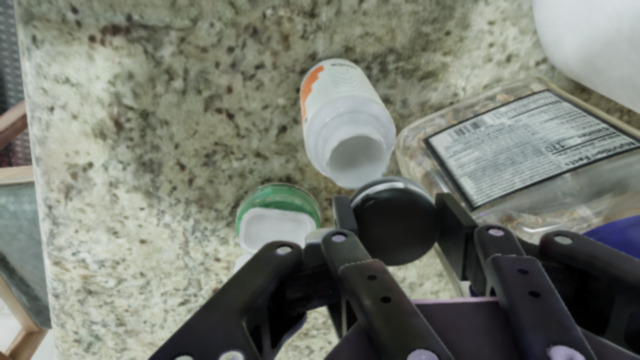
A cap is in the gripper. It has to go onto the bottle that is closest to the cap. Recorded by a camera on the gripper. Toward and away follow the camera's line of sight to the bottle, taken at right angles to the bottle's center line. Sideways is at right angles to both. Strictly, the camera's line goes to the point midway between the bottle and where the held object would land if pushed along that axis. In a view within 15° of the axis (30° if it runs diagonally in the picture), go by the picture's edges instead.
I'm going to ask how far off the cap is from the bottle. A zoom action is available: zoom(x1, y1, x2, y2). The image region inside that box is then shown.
zoom(280, 80, 450, 250)
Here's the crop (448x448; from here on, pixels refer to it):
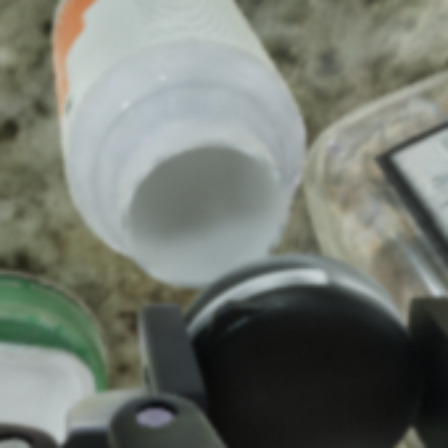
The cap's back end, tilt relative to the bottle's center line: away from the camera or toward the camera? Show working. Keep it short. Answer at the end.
Leading end at (287, 352)
10 mm back along its center line: (296, 387)
If it were straight, that would be at (301, 389)
The difference has a component of 3.3 px toward the camera
At about 4.56 px/mm, that's 3.3 / 4.56 = 0.7 mm
Its back end leans asin(0.7 / 10) = 4° that way, so its leading end points away from the camera
=> Toward
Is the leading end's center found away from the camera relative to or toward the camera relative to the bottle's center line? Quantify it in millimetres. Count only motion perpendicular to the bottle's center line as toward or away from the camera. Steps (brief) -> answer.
Leading end at (287, 352), bottle at (205, 217)
Gap along the axis ≈ 24.1 mm
Pushed straight on, it lands at (257, 277)
Its miss has a component of 73.8 px away from the camera
Scale that way ≈ 4.38 px/mm
Offset = 73.8 / 4.38 = 16.8 mm
=> Away, 16.8 mm
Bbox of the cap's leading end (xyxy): [172, 251, 403, 442]
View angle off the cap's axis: 36 deg
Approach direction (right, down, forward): [-0.08, -0.53, 0.84]
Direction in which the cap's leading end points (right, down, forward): [0.00, -0.49, 0.87]
